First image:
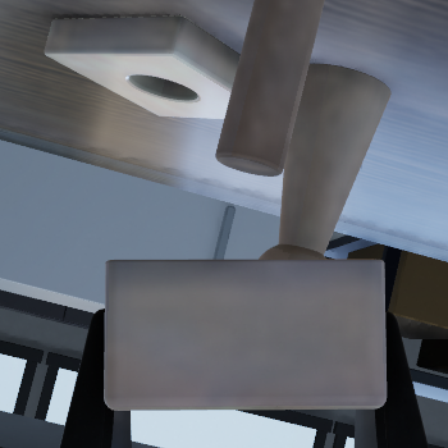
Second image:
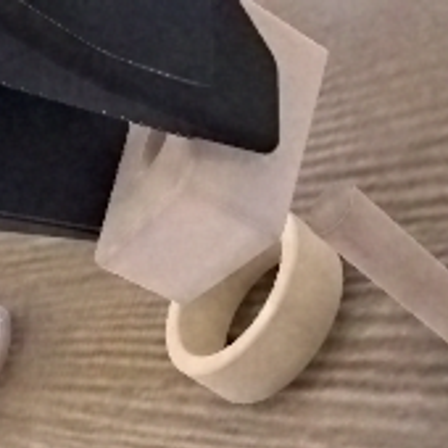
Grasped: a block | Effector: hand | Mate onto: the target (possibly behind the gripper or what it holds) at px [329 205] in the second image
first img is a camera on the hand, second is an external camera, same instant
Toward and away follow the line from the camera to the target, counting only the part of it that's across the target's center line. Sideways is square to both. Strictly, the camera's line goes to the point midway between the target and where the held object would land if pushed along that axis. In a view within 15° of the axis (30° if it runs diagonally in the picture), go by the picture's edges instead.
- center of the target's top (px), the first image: x=247, y=166
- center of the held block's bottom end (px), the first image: x=243, y=272
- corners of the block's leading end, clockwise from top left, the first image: x=102, y=259, x=388, y=258, x=355, y=283, x=128, y=283
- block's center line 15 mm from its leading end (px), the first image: x=244, y=399
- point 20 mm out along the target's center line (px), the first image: x=209, y=323
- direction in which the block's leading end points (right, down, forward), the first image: [-0.01, -1.00, 0.10]
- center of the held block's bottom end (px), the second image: x=250, y=188
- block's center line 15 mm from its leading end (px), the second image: x=160, y=138
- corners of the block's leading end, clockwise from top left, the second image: x=222, y=148, x=331, y=45, x=283, y=238, x=179, y=312
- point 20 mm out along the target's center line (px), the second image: x=238, y=128
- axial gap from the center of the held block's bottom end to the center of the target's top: 13.4 mm
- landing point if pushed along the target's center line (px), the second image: x=310, y=237
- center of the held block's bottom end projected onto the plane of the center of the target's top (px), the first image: x=270, y=164
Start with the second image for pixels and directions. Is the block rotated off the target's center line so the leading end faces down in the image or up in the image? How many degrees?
up, 9 degrees
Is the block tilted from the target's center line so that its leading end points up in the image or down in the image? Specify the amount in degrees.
up, 9 degrees
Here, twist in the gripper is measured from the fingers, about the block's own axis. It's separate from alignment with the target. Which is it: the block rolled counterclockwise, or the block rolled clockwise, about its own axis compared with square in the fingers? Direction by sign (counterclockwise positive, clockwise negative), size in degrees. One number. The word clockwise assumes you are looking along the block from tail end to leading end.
-1
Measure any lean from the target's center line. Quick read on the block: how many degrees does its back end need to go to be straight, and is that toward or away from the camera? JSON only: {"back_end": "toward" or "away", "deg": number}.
{"back_end": "toward", "deg": 11}
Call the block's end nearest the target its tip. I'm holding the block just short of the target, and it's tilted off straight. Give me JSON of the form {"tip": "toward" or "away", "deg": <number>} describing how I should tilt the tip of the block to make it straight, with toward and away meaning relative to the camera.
{"tip": "away", "deg": 11}
